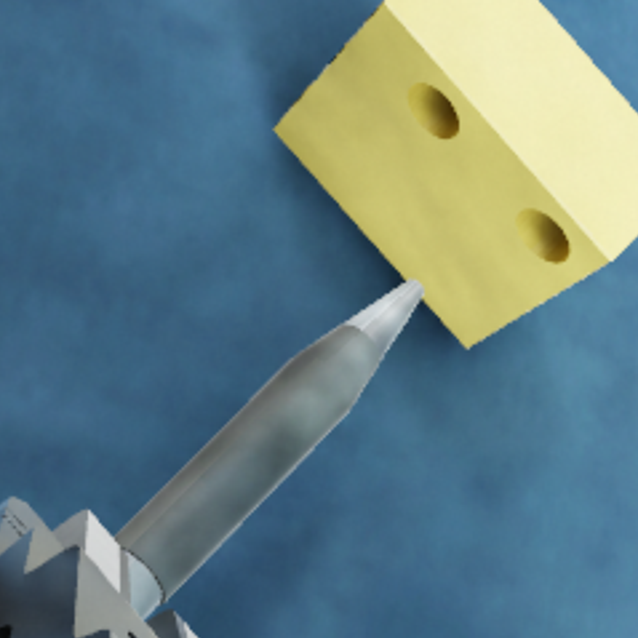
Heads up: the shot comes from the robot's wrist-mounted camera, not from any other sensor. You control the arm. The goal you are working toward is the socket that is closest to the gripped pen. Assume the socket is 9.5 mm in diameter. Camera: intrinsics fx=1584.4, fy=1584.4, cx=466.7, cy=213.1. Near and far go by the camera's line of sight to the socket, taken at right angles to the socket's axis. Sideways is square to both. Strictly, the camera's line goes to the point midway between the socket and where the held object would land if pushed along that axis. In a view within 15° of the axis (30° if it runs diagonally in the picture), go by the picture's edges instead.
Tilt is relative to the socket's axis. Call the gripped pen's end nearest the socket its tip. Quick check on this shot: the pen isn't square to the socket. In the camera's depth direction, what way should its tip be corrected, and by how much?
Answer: Toward the camera, 6°
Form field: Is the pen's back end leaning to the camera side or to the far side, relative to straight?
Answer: The back end leans 6° to the camera side.
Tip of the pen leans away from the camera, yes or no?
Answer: Yes
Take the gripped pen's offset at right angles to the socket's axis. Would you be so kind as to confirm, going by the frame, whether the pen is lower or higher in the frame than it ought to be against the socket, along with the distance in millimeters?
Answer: Higher, 7.0 mm
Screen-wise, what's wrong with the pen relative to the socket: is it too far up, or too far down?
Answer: It's too far up on the screen.
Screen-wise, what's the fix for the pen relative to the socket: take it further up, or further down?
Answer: Take it further down on the screen.
